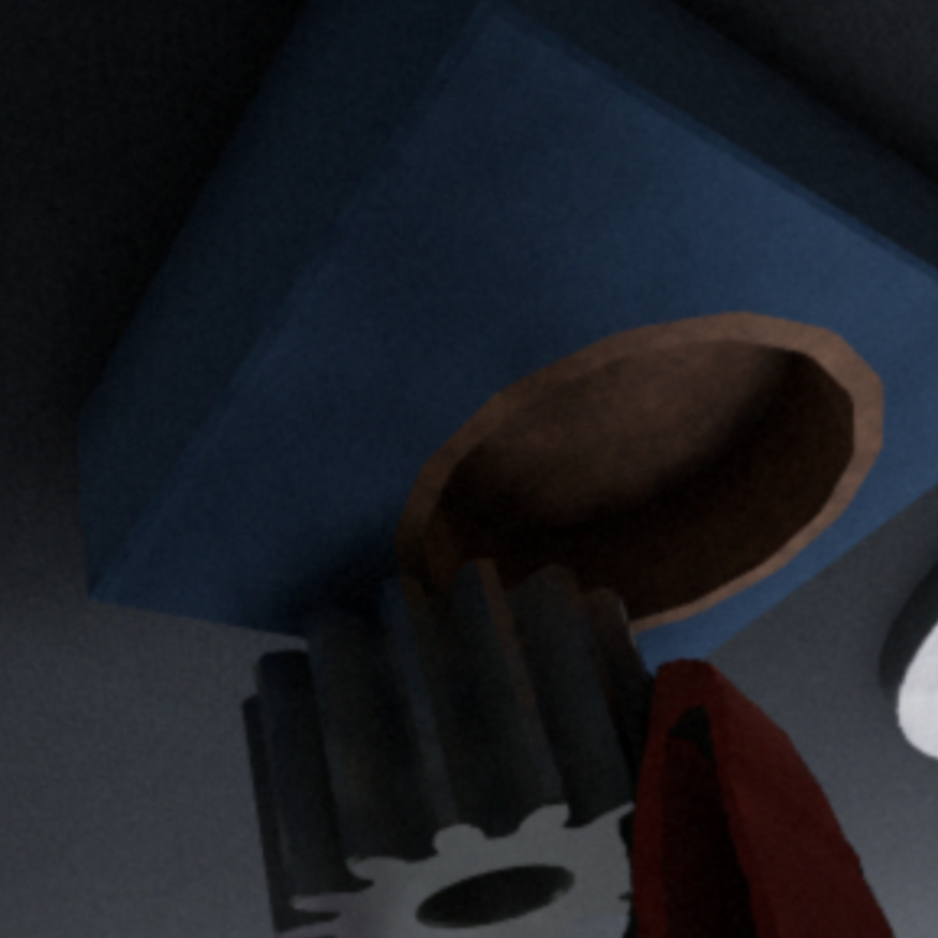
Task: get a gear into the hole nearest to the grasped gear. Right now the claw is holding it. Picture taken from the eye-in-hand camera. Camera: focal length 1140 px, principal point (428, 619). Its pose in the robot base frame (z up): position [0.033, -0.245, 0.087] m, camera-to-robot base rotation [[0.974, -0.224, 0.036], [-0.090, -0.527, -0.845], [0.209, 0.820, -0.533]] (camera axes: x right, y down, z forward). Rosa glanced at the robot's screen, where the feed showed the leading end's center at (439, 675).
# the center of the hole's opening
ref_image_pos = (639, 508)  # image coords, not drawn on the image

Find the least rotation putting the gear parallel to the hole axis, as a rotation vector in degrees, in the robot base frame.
[-1, 0, 0]
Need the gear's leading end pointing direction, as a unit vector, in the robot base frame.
[0.00, 0.01, -1.00]
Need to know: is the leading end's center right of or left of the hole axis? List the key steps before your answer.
Leading end at (439, 675), hole at (639, 508)
Gap along the axis ≈ 3.6 mm
Pushed straight in, it lands at (432, 647)
Its miss has a component of 238.7 px left
Scale that way ≈ 9.72 px/mm
Offset = 238.7 / 9.72 = 24.6 mm
Final answer: Left
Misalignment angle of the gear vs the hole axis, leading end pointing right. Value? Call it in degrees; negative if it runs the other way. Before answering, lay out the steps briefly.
Leading end at (439, 675)
20 mm back along its center line: (483, 848)
If it were straight, that would be at (482, 847)
The difference has a component of 0.3 px left
At about 10.11 px/mm, that's 0.3 / 10.11 = 0.0 mm
Its tail end leans asin(0.0 / 20) = 0° that way
Final answer: 0
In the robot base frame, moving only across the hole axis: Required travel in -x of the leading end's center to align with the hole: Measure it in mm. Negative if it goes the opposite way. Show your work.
Move right ≈ 24.6 mm, along [0.99, 0.15, 0.00]
Move away from the camera ≈ -13.3 mm, along [0.15, -0.99, 0.00]
x: 24.6 × 0.99 + -13.3 × 0.15 = 22.4 mm
Final answer: -22.4
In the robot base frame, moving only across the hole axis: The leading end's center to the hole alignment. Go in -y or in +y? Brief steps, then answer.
Move right ≈ 24.6 mm, along [0.99, 0.15, 0.00]
Move away from the camera ≈ -13.3 mm, along [0.15, -0.99, 0.00]
y: 24.6 × 0.15 + -13.3 × -0.99 = 16.9 mm
Final answer: +y
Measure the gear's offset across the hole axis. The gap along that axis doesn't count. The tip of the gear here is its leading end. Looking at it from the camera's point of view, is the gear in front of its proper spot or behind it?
behind
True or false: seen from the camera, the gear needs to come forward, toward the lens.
True
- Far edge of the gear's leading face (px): (478, 750)
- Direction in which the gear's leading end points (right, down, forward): [-0.21, -0.82, 0.53]
